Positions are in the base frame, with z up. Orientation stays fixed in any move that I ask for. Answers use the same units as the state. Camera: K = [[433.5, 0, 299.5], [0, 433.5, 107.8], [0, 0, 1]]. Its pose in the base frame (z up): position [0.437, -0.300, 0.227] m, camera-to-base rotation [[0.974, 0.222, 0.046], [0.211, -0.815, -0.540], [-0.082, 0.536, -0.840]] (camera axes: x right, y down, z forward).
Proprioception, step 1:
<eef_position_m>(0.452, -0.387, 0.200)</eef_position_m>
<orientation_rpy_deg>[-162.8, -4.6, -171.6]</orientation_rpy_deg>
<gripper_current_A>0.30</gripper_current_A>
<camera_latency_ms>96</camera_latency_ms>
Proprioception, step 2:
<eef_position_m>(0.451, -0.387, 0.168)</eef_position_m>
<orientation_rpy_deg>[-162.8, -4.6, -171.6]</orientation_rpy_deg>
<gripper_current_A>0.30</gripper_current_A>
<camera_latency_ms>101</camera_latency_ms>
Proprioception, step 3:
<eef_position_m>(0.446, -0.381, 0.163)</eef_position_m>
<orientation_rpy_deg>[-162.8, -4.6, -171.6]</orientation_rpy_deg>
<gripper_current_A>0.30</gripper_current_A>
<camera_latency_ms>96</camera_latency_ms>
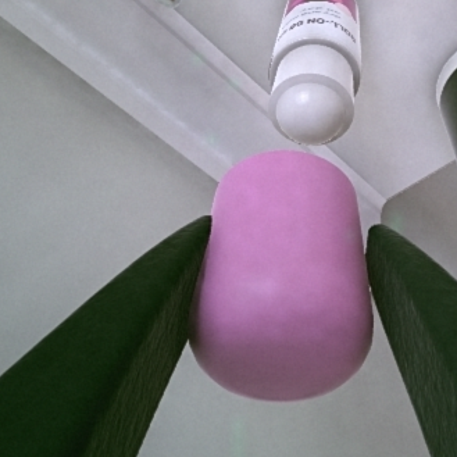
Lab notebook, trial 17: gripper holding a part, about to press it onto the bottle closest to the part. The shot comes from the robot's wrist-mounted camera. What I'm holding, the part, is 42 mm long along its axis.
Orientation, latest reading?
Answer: [-162.8, -4.6, -171.6]
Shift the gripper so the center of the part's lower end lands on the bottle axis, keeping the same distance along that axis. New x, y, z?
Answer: (0.450, -0.382, 0.163)
